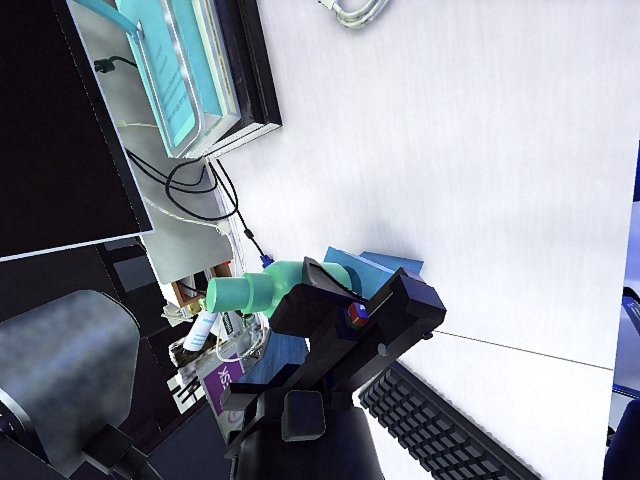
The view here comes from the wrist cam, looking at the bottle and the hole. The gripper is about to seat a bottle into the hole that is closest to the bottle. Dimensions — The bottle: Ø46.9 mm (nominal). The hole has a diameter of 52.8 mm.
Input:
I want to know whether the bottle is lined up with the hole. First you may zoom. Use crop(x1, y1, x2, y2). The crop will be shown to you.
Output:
crop(160, 150, 400, 390)
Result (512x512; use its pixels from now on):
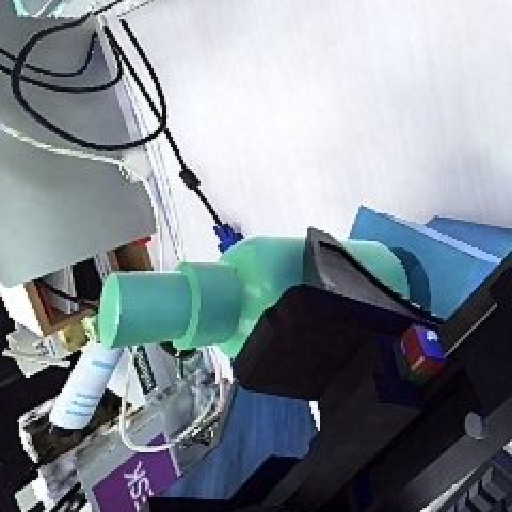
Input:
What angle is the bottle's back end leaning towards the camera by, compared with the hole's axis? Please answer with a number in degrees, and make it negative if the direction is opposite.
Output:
7
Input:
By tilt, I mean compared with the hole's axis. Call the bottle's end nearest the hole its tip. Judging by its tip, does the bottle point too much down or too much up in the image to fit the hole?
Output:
up
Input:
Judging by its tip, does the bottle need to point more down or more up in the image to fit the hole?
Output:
down
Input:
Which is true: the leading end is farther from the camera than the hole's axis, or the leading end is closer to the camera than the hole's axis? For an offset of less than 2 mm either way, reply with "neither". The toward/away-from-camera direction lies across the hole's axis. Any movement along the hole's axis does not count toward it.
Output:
neither
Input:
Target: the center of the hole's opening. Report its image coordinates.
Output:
[388, 300]
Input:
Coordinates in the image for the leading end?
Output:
[370, 290]
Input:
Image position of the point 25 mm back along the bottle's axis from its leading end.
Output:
[332, 293]
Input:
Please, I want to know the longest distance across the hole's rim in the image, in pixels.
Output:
112
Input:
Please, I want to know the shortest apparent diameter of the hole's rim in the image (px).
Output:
77
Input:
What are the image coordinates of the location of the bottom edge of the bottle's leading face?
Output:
[369, 341]
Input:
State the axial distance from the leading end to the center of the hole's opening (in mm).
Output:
12.1
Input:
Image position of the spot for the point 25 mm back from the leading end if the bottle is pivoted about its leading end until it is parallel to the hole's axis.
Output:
[329, 283]
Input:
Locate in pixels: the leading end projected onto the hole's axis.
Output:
[370, 297]
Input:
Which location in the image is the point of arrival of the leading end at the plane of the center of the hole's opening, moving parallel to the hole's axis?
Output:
[388, 293]
